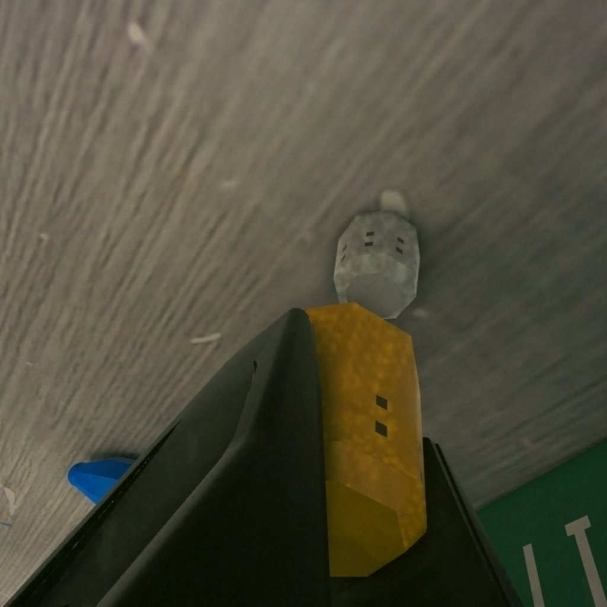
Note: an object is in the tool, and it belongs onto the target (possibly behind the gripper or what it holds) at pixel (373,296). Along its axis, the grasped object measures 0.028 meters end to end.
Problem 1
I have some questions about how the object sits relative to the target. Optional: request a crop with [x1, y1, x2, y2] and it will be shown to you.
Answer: [160, 160, 470, 470]
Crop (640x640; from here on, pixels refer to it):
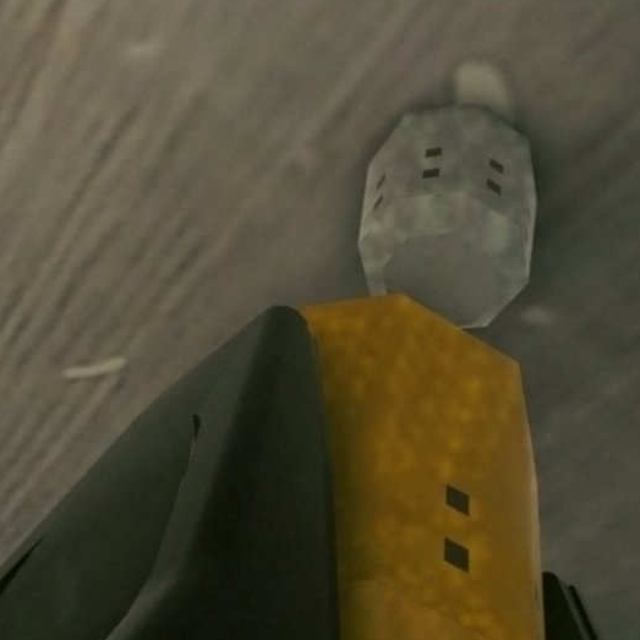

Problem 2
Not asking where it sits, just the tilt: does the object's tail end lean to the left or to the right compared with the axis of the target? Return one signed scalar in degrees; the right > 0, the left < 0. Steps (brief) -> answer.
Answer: Leading end at (365, 431)
10 mm back along its center line: (355, 525)
If it were straight, that would be at (346, 528)
The difference has a component of 8.2 px to the right
At about 14.28 px/mm, that's 8.2 / 14.28 = 0.6 mm
Its tail end leans asin(0.6 / 10) = 3° that way, so its leading end points to the left
=> 3

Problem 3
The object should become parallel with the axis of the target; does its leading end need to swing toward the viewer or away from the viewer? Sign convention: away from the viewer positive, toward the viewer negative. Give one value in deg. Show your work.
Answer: If it were straight, the object would be seen about 44° from end-on
It's seen about 41° from end-on
Its tail end leans 44 - 41 = 3° toward the viewer, so its leading end points away from the viewer
=> -3

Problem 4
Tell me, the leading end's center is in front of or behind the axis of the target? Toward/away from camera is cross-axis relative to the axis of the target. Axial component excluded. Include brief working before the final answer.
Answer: Leading end at (365, 431), target at (440, 282)
Gap along the axis ≈ 20.0 mm
Pushed straight on, it lands at (392, 289)
Its miss has a component of 14.5 px away from the viewer
Scale that way ≈ 8.66 px/mm
Offset = 14.5 / 8.66 = 1.7 mm
=> behind
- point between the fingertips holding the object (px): (304, 574)
